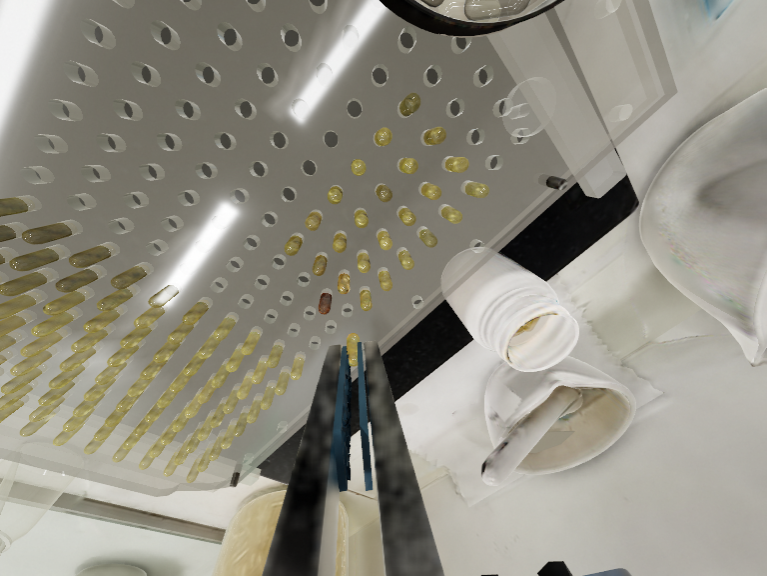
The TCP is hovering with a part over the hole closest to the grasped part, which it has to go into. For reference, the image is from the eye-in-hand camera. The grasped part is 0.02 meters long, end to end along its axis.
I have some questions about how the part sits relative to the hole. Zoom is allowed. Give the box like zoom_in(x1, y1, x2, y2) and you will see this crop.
zoom_in(300, 300, 400, 400)
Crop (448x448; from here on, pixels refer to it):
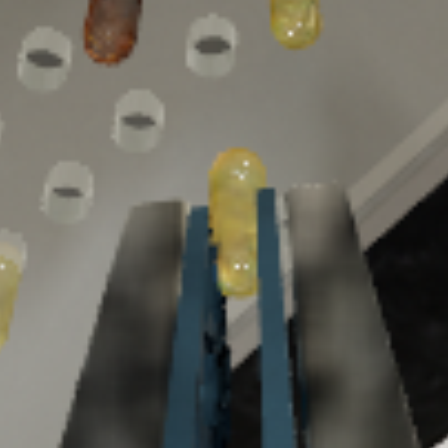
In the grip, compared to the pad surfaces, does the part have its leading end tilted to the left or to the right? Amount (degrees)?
0 degrees
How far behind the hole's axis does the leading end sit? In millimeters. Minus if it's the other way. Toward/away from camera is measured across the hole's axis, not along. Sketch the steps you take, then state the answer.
Leading end at [237, 158], hole at [212, 57]
Gap along the axis ≈ 26.1 mm
Pushed straight in, it lands at [235, 32]
Its miss has a component of 24.3 px toward the viewer
Scale that way ≈ 6.63 px/mm
Offset = 24.3 / 6.63 = 3.7 mm
=> -3.7
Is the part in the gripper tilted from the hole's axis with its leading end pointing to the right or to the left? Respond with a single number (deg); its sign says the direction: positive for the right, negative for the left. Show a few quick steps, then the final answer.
Leading end at [237, 158]
10 mm back along its center line: [239, 220]
If it were straight, that would be at [238, 219]
The difference has a component of 1.0 px to the right
At about 9.93 px/mm, that's 1.0 / 9.93 = 0.1 mm
Its tail end leans asin(0.1 / 10) = 1° that way, so its leading end points to the left
=> -1
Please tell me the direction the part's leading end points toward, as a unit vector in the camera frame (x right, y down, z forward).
[-0.13, -0.46, 0.88]
